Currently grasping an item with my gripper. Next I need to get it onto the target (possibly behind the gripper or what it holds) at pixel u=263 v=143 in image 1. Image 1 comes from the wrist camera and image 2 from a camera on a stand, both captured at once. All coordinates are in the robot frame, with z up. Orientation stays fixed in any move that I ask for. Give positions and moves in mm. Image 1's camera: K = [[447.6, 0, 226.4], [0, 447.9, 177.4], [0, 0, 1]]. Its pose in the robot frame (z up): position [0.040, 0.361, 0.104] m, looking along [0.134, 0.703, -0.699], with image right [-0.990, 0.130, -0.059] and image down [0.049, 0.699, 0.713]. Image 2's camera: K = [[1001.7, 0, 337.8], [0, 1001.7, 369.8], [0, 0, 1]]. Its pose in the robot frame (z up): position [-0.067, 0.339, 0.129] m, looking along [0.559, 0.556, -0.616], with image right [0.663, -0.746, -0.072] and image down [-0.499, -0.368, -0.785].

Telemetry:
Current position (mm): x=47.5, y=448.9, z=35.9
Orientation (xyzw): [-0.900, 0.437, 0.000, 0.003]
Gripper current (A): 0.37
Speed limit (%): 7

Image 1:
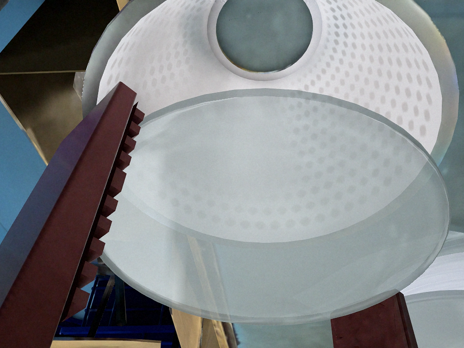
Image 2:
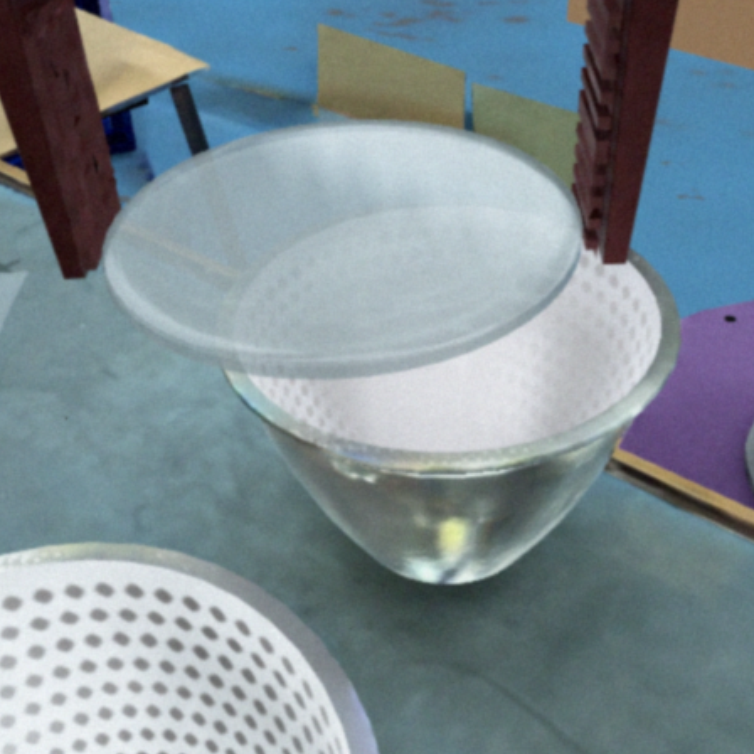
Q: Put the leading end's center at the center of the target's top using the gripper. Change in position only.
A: x=-2.5, y=-24.7, z=-5.3
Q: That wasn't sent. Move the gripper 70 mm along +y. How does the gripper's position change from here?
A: x=0.0, y=70.0, z=0.0
